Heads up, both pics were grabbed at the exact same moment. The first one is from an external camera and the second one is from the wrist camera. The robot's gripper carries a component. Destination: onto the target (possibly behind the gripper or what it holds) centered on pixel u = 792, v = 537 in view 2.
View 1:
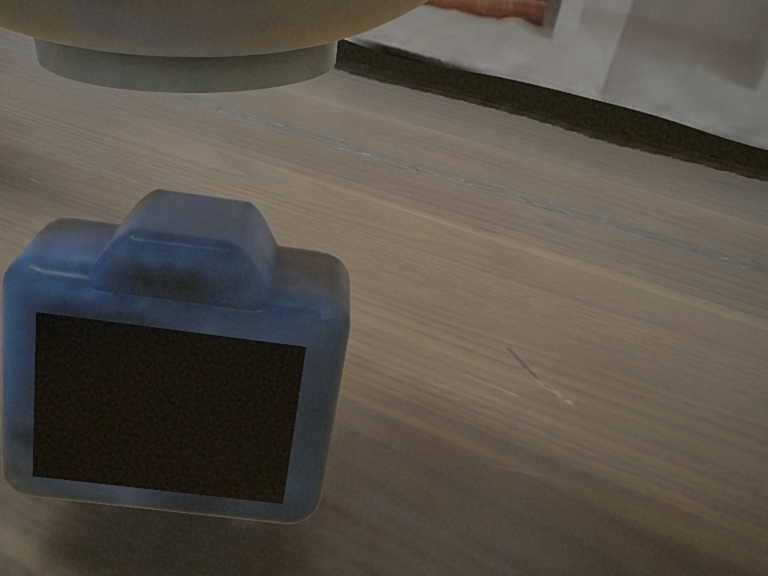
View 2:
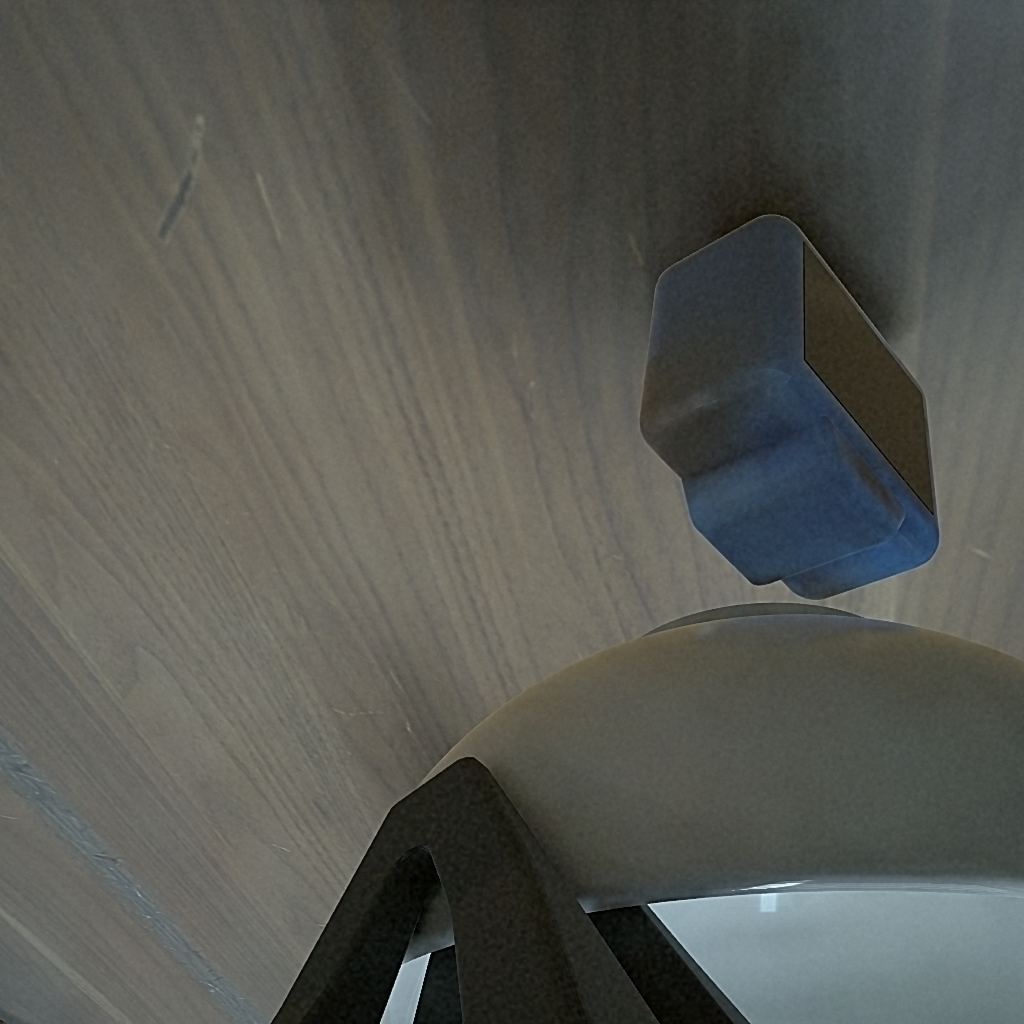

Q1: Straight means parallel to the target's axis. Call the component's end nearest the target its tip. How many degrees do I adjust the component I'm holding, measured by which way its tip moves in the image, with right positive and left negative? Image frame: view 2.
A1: 7°
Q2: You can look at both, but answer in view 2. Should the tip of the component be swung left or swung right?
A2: It should be swung right.
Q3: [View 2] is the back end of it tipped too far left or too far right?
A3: right
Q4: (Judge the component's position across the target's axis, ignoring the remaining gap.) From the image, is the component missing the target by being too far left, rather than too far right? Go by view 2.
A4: Yes
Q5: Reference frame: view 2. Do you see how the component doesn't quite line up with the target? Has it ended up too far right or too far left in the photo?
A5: It's ended up too far left.
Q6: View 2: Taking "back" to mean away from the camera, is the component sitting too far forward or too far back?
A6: too far back
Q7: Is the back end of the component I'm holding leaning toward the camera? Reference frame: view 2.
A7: No.
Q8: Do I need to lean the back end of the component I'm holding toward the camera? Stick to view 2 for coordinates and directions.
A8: Yes.
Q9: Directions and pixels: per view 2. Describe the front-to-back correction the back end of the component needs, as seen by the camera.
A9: Leaning toward the camera
